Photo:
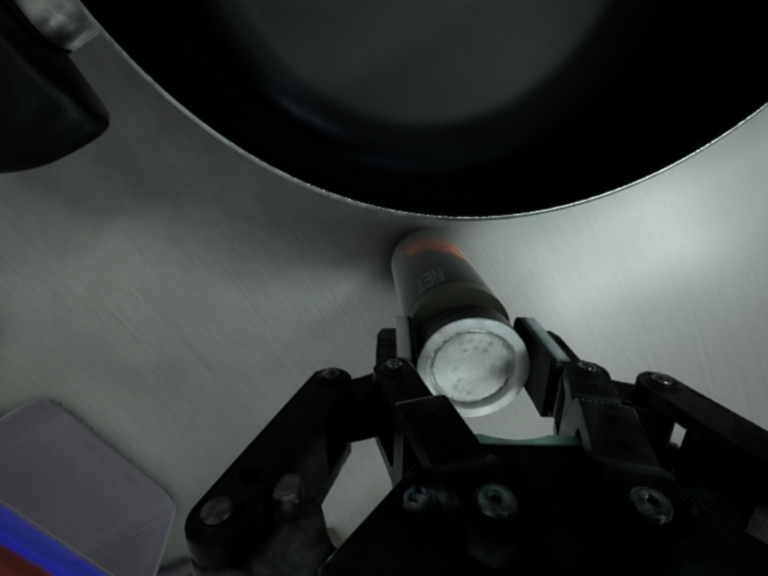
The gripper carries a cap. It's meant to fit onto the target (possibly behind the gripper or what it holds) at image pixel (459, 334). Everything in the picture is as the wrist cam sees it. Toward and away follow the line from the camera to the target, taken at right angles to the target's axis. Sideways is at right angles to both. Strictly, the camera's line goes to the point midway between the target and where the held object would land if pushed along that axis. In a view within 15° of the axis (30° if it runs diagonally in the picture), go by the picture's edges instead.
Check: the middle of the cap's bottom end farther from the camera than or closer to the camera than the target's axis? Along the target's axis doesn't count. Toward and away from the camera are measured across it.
farther
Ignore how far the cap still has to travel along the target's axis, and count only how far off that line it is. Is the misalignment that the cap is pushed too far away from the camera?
Yes
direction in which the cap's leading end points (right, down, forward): [-0.01, -0.35, 0.94]
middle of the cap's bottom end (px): [465, 352]
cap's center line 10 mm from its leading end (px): [470, 366]
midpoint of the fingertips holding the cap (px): [460, 335]
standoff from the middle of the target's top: 5.1 mm
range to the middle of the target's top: 16.5 cm
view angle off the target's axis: 31 deg
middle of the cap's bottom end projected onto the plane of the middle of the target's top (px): [462, 346]
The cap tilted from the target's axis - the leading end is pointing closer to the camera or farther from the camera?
farther
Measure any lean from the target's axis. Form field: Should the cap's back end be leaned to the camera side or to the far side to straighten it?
The back end should be leaned 2° to the far side.
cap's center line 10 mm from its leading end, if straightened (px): [471, 367]
